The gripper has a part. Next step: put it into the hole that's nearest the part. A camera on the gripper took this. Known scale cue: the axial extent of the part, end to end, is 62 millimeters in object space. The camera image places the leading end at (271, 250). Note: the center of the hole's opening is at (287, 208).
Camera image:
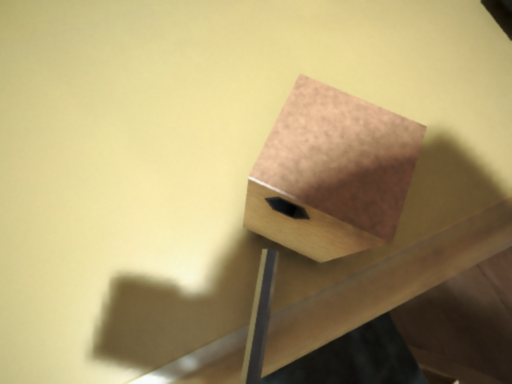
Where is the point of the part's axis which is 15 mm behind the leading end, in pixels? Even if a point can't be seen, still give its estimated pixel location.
(260, 313)
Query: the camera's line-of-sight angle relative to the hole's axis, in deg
72.5
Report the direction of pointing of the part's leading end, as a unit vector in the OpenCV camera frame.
[0.18, -0.92, 0.34]
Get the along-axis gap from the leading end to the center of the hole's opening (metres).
0.011
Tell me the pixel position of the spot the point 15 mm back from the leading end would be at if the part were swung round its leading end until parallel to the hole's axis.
(246, 308)
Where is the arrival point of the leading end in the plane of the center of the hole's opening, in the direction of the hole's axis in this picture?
(286, 213)
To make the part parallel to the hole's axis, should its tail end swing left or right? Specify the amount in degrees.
14.2 degrees left
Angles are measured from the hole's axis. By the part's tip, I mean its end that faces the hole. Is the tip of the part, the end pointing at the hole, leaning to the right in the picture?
No
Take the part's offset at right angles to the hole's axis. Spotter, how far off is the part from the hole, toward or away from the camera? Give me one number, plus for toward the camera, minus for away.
-4 mm
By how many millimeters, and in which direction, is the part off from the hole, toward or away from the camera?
4 mm away from the camera
